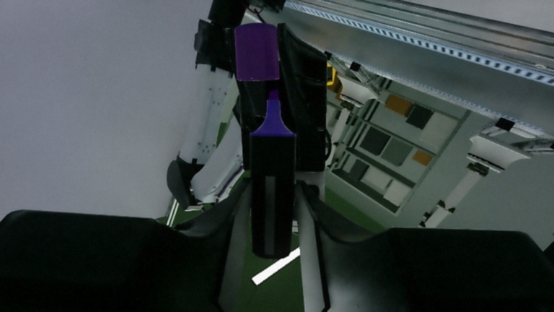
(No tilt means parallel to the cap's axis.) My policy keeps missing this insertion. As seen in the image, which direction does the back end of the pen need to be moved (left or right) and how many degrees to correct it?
Right, 3 degrees
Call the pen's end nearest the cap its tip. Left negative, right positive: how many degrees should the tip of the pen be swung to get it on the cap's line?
-3°
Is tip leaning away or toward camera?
away
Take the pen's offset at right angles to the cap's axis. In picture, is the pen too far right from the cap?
Yes
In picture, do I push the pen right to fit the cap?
No
